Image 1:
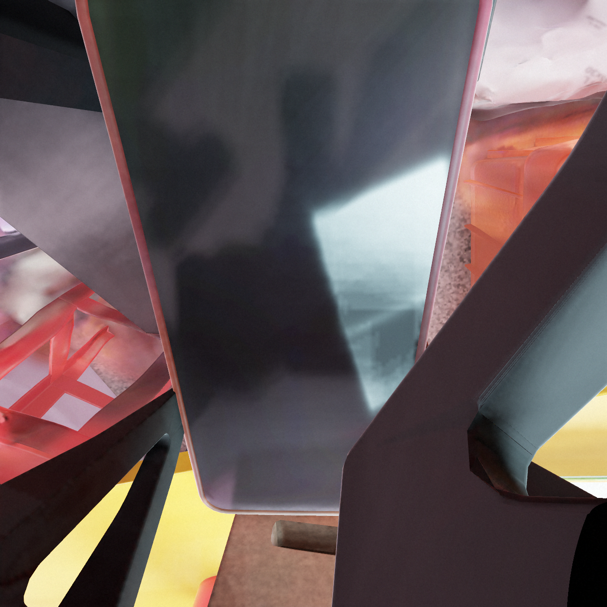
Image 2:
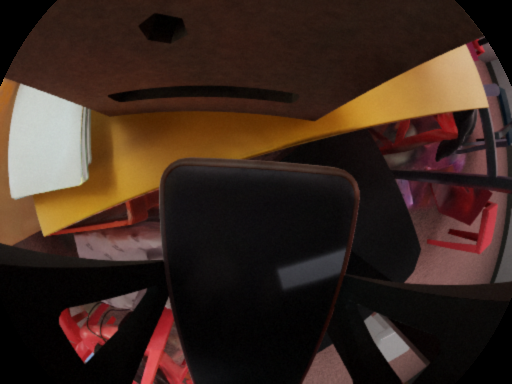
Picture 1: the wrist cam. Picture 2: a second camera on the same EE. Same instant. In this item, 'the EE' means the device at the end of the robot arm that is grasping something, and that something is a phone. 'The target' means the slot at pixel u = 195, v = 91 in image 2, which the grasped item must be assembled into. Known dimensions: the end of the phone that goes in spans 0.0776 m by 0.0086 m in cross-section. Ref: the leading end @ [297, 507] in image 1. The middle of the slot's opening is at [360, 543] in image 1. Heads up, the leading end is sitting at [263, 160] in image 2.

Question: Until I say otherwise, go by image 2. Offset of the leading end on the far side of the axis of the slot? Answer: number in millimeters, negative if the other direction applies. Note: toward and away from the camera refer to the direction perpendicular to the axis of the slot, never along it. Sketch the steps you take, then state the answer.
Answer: Image 2: leading end at [263, 160], slot at [195, 91]
Image 1: leading end at [297, 507], slot at [360, 543]
Let g be the gap along the axis, d the offset away from image 2's camera, and s the offset to the right in image 2
s ≈ 27.3 mm
In image 2 it looks 20.5 mm out along the axis: 0.92 g + 0.37 d - 0.07 s = 20.5
In image 1 it looks 5.2 mm out along the axis: 0.46 g + 0.88 d - 0.1 s = 5.2
Solving: g = 26.3 mm, d = -4.7 mm
Answer: -4.7

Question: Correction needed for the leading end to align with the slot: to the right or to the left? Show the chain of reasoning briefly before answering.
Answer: Leading end at [263, 160], slot at [195, 91]
Gap along the axis ≈ 26.1 mm
Pushed straight in, it lands at [267, 92]
Its miss has a component of 72.4 px to the right
Scale that way ≈ 2.65 px/mm
Offset = 72.4 / 2.65 = 27.3 mm
Answer: left

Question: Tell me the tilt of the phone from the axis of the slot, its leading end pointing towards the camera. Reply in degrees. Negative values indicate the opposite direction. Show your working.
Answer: Leading end at [263, 160]
50 mm back along its center line: [254, 283]
If it were straight, that would be at [254, 284]
The difference has a component of 0.9 px further from the camera
At about 1.35 px/mm, that's 0.9 / 1.35 = 0.7 mm
Its tail end leans asin(0.7 / 50) = 1° that way, so its leading end points nearer to the camera
Answer: 1

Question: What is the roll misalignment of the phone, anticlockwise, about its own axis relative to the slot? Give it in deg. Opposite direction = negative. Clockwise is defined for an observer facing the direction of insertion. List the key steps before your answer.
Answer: Across its leading end, its midline runs from [177, 156] to [346, 168]
Matched to the slot, that would run from [174, 156] to [342, 168]
So it's rolled about 6° anticlockwise
Answer: 6
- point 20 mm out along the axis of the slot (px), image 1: [363, 517]
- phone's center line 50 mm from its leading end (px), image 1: [294, 416]
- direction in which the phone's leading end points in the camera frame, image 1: [0.01, 0.90, 0.43]
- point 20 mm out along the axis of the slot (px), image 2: [189, 141]
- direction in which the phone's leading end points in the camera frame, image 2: [0.07, -0.99, -0.12]
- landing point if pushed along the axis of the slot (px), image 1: [298, 542]

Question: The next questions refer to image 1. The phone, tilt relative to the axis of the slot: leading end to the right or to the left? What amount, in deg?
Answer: 0°
